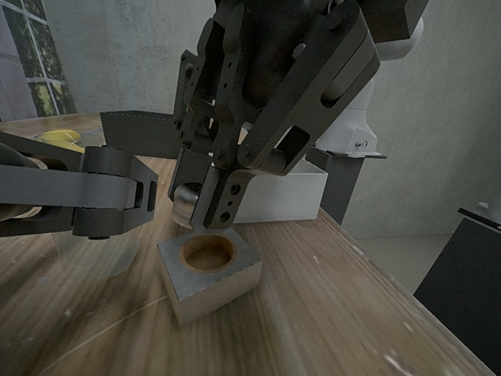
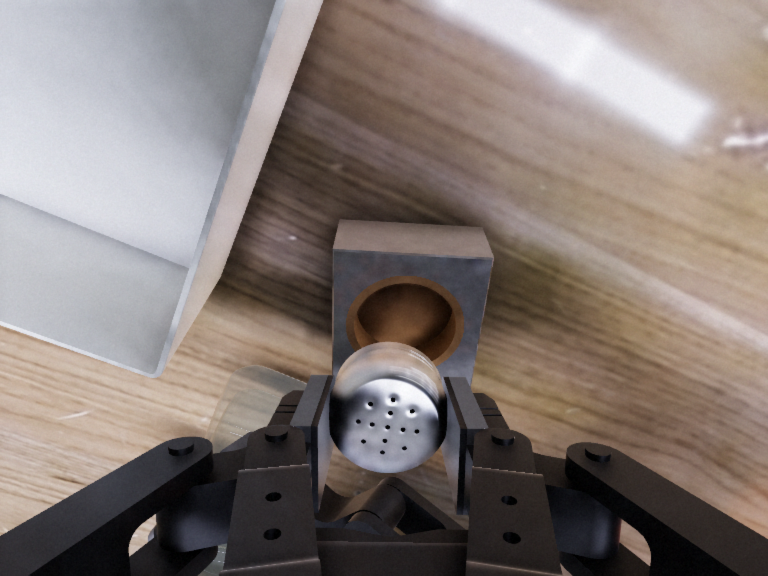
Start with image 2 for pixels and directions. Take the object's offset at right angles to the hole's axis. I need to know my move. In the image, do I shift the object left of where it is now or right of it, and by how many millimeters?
Right of it, 5.6 mm
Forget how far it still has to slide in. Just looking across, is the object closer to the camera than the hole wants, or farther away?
farther away
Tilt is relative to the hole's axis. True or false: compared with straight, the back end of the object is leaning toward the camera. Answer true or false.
true
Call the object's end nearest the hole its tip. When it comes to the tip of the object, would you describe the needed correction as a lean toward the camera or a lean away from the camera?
Toward
